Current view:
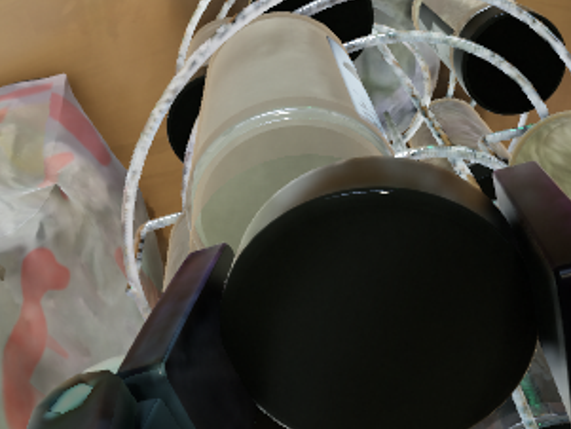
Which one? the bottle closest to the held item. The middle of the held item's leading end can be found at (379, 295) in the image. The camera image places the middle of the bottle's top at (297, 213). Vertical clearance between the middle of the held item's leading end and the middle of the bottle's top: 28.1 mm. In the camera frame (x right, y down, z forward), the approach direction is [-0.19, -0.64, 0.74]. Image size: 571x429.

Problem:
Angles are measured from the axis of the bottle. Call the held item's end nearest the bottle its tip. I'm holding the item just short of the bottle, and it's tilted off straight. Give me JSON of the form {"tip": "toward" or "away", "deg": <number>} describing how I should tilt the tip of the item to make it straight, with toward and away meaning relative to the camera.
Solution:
{"tip": "toward", "deg": 10}

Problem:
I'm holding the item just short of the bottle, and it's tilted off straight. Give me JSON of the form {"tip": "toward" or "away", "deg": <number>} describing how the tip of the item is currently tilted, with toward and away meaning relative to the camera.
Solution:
{"tip": "away", "deg": 10}

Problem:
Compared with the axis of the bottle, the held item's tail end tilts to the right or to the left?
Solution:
Left

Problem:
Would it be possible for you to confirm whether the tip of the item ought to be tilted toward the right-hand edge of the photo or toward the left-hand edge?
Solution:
It ought to be tilted toward the left-hand edge.
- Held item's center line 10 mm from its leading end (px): (379, 333)
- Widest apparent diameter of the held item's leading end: 290 px
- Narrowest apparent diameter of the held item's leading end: 248 px
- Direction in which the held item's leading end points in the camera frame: [-0.01, -0.54, 0.84]
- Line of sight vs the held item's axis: 32°
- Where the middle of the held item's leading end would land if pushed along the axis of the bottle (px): (351, 200)
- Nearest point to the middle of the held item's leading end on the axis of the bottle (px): (312, 311)
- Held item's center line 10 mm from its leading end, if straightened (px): (393, 340)
